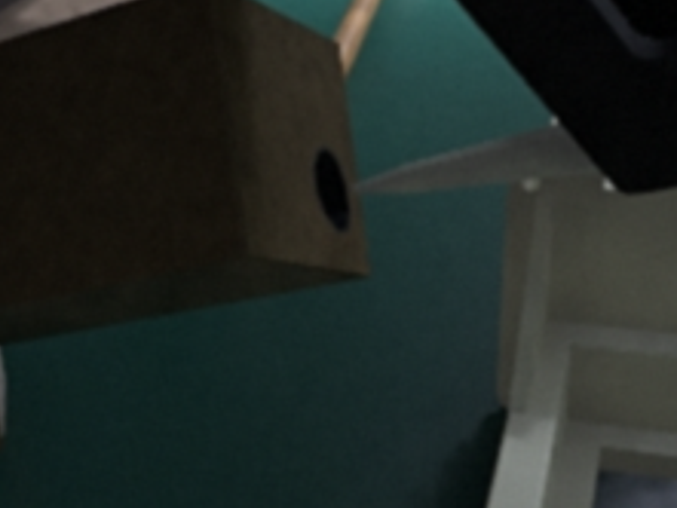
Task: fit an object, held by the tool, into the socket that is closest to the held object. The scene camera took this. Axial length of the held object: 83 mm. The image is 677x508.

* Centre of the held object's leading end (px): (353, 189)
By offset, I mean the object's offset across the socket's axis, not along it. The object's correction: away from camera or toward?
Toward the camera.
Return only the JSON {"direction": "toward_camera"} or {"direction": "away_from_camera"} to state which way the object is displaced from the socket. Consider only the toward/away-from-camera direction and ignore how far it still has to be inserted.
{"direction": "away_from_camera"}
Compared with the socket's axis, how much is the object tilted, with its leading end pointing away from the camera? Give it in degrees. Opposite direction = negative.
-2
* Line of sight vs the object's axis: 71°
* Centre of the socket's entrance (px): (332, 191)
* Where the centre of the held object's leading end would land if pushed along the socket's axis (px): (338, 192)
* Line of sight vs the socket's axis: 68°
